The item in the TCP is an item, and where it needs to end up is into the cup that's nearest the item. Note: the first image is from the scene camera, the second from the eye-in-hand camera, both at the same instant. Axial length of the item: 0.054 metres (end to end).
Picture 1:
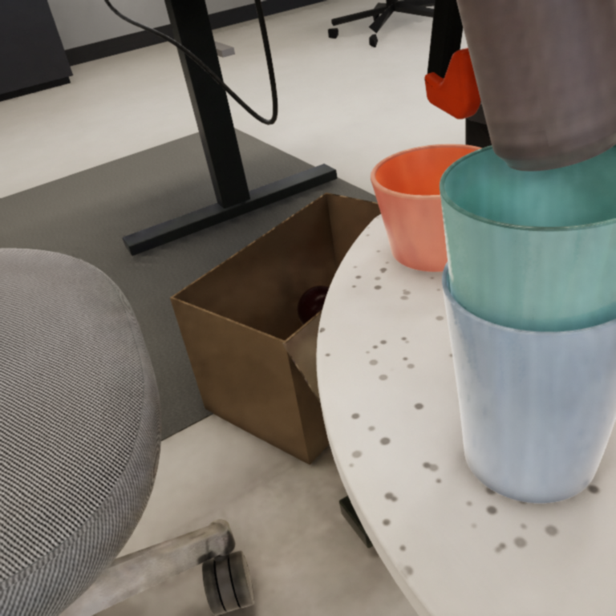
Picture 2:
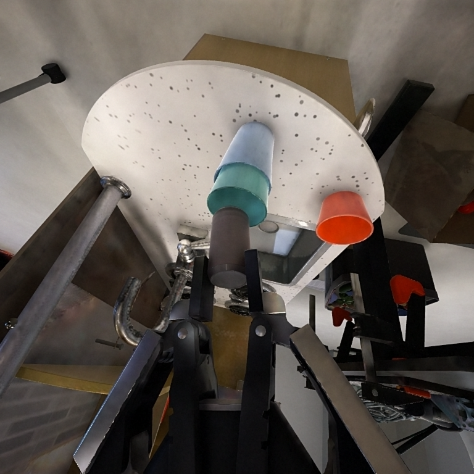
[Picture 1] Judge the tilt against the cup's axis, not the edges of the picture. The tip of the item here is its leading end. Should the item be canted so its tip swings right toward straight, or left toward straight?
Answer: Left

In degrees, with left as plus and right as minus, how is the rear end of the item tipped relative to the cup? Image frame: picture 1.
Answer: +14°

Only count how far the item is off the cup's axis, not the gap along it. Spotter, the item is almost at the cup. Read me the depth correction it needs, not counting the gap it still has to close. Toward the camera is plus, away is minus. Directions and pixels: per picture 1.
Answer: -1.1 mm

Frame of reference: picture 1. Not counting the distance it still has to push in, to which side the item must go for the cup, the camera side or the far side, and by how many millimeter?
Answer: To the far side, 1.1 mm.

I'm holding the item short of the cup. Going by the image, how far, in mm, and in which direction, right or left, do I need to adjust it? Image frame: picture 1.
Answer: 2.7 mm, left

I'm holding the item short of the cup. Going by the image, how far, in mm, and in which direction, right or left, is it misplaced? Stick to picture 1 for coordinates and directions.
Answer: 2.7 mm, right

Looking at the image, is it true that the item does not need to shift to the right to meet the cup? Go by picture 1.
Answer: Yes

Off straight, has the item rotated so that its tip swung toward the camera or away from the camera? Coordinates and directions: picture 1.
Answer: Toward the camera

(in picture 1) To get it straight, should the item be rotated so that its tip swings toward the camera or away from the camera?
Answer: Away from the camera
